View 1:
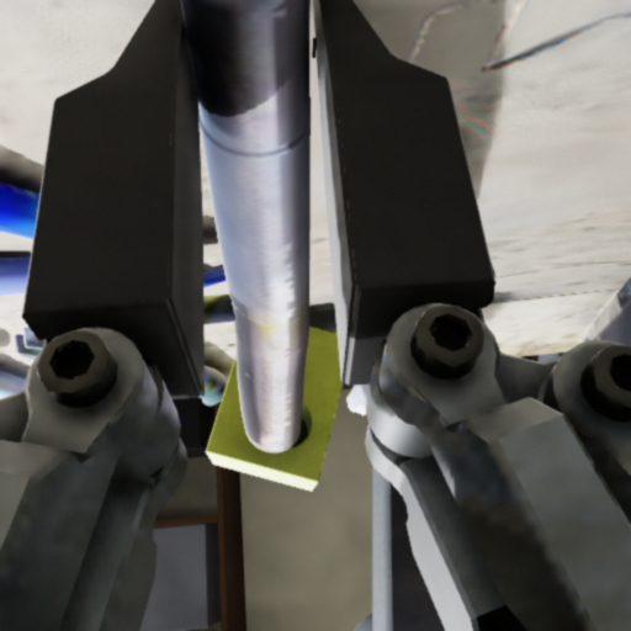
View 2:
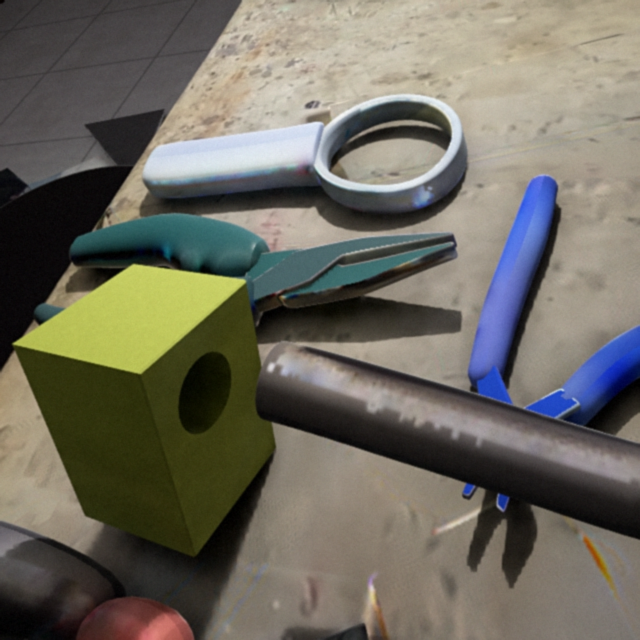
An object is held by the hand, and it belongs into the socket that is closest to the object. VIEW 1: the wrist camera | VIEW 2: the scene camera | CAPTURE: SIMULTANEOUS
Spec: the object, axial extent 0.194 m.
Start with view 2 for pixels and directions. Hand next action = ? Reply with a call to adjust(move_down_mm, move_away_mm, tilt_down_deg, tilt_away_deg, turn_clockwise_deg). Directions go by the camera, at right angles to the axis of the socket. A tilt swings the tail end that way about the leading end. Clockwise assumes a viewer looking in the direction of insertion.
adjust(6.2, 2.6, -4, -9, 0)
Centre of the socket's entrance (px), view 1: (283, 420)
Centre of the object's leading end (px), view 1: (273, 427)
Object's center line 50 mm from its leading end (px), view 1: (270, 364)
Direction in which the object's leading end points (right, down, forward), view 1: [-0.04, 0.48, 0.88]
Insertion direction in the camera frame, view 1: [-0.07, 0.33, 0.94]
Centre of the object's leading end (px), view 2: (272, 379)
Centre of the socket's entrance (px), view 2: (206, 393)
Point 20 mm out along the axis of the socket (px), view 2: (281, 410)
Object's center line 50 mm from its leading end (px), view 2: (503, 446)
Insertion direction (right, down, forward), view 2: [-0.90, -0.14, 0.42]
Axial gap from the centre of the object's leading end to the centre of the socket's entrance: 17 mm
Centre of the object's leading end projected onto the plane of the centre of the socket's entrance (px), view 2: (206, 365)
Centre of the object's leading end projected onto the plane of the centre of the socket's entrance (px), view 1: (272, 436)
